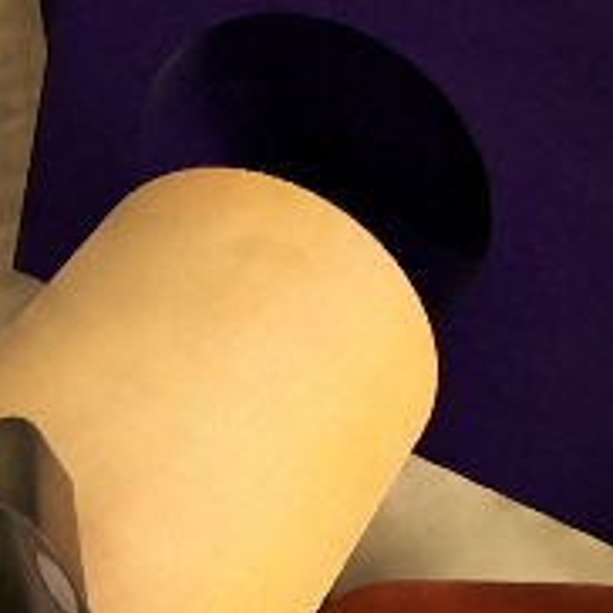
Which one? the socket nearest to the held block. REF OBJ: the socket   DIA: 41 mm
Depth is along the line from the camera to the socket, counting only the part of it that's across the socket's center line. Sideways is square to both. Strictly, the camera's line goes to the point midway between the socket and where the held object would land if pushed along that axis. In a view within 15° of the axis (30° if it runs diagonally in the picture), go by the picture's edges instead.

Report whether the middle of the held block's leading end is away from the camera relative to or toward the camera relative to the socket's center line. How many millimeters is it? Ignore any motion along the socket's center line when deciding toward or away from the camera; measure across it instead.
Away, 3.3 mm

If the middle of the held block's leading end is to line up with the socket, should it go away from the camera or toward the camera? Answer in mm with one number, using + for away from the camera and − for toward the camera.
-3.3

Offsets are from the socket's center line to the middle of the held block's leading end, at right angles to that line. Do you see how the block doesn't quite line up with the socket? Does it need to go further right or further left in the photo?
It needs to go further left.
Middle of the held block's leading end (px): (259,331)
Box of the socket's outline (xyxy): [139, 13, 491, 347]
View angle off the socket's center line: 39.0°
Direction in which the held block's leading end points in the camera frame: [0.46, -0.61, 0.65]
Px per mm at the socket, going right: 9.4
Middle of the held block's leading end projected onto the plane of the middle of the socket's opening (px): (327,232)
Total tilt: 0.8°
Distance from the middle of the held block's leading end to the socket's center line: 5.5 mm
